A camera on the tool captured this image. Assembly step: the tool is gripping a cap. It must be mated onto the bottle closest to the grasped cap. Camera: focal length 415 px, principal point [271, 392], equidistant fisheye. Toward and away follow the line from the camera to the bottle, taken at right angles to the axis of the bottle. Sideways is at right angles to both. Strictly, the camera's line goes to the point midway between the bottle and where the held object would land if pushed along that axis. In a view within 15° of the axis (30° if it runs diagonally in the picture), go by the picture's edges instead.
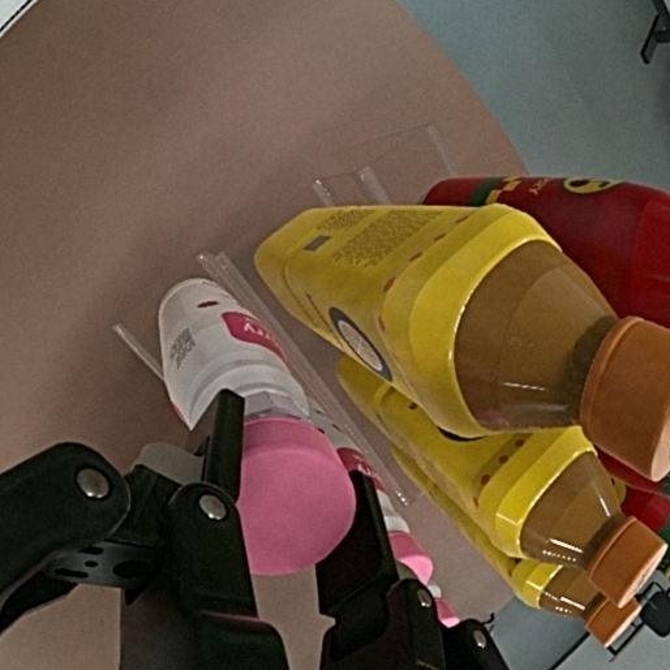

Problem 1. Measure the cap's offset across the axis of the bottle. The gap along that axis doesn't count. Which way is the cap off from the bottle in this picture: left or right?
left

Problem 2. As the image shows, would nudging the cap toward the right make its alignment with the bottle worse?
No

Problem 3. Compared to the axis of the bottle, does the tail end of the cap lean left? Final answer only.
Yes

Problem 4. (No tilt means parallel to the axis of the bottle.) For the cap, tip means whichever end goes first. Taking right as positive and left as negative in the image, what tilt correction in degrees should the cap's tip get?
-6°

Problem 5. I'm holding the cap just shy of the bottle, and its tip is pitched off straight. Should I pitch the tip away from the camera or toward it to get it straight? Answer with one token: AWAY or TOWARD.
TOWARD

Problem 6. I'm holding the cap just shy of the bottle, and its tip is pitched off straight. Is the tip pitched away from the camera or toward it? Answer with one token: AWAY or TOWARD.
AWAY

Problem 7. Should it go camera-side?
No.

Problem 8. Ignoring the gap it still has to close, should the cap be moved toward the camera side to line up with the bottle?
No
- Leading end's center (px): [269, 479]
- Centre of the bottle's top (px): [269, 457]
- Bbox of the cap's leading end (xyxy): [198, 413, 338, 535]
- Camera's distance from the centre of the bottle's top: 12.6 cm
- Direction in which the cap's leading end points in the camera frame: [-0.12, -0.31, 0.94]

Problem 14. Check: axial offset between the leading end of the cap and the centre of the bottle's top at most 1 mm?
No
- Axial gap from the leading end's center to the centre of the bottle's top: 11.4 mm
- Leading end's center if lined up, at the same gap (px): [281, 478]
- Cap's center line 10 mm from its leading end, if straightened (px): [280, 501]
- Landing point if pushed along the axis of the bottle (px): [259, 458]
